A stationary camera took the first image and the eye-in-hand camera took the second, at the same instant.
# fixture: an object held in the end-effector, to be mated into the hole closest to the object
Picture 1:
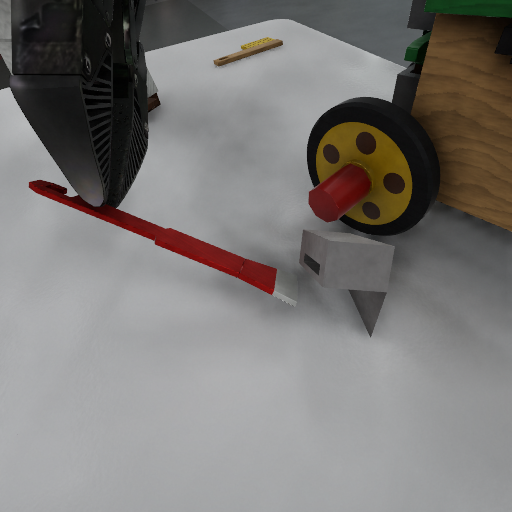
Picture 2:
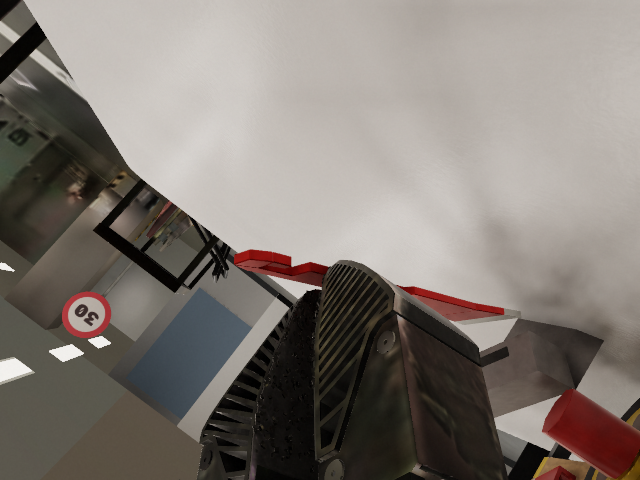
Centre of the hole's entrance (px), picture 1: (311, 263)
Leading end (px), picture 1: (296, 290)
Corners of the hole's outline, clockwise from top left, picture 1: (304, 252), (320, 264), (318, 275), (303, 261)
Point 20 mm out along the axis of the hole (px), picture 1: (268, 259)
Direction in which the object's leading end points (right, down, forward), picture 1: [0.92, 0.38, 0.04]
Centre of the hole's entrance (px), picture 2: (480, 362)
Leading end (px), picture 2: (491, 318)
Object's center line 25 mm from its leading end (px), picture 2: (462, 311)
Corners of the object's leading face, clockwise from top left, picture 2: (463, 318), (520, 310), (521, 317), (463, 325)
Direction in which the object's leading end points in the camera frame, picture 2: [0.70, 0.22, 0.68]
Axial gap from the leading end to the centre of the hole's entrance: 2.7 mm
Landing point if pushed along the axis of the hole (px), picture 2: (495, 320)
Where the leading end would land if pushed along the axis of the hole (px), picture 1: (301, 290)
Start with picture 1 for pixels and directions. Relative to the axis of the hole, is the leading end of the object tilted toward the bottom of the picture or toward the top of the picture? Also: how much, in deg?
18° down
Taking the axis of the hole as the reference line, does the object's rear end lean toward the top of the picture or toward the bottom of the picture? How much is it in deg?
18° up
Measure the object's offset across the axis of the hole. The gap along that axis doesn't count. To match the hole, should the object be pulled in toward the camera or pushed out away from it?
Pulled in
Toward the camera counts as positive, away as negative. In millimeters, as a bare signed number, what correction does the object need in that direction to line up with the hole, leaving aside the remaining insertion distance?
15.1
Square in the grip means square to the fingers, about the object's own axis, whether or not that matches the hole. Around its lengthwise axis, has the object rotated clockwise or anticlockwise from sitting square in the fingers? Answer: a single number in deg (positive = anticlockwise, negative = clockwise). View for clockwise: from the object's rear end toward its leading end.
-22
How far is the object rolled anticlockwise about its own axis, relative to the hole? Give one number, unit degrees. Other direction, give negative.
-15
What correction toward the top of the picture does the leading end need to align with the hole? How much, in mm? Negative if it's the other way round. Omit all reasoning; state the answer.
13.5
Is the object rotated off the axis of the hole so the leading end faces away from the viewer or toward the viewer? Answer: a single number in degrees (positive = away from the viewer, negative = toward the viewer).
-1
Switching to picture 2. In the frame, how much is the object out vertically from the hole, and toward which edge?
19.9 mm, toward the top edge
